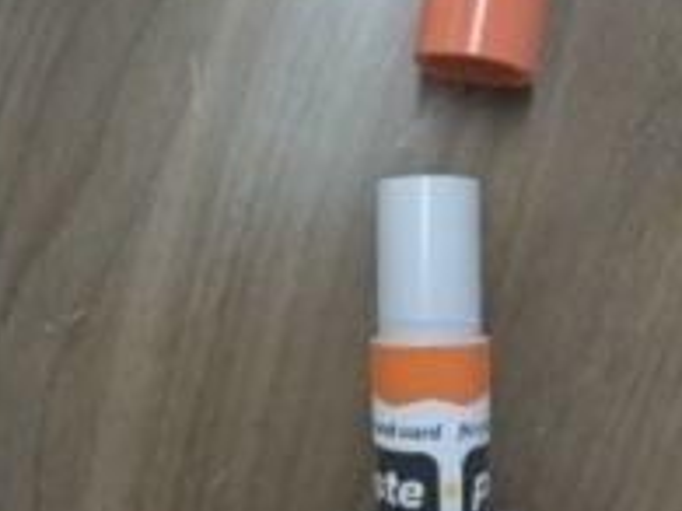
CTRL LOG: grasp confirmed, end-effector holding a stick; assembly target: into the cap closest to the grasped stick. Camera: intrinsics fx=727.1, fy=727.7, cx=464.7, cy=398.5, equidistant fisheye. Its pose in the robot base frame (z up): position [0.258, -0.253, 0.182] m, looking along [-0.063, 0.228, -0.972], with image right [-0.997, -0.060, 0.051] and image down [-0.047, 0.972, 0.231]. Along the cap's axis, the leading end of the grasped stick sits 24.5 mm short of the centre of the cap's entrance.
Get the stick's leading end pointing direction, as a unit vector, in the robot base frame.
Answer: [0.07, -1.00, -0.07]
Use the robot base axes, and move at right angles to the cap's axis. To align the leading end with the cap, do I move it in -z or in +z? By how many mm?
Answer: Can't tell exactly from this view: somewhere between 9 mm -z and 5 mm +z. I'd look again from closer, or from another side.
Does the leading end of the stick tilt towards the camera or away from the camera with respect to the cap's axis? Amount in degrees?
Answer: Away, 4 deg
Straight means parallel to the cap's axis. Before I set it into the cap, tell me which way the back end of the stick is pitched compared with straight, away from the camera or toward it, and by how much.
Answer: Toward the camera by 4°
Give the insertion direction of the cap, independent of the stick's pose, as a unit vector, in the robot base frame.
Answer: [-0.10, -1.00, 0.00]
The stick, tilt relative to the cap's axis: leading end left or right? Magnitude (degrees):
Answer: Left, 10 deg
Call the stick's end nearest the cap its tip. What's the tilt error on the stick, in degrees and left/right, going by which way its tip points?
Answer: 10° left
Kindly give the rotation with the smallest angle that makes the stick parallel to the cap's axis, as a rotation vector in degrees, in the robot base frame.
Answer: [-4, 0, -10]
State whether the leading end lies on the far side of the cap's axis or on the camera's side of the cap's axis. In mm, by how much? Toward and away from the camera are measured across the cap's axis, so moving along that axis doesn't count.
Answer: Unclear from this view: probably between 9 mm to the camera's side and 5 mm to the far side. A closer look or another angle would help.
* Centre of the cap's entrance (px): (473, 70)
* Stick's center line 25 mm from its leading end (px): (429, 306)
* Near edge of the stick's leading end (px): (427, 175)
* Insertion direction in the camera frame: [0.16, -0.96, -0.22]
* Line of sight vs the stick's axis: 83 deg
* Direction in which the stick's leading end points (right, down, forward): [-0.01, -0.99, -0.17]
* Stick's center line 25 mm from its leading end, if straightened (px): (409, 304)
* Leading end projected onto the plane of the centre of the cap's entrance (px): (447, 66)
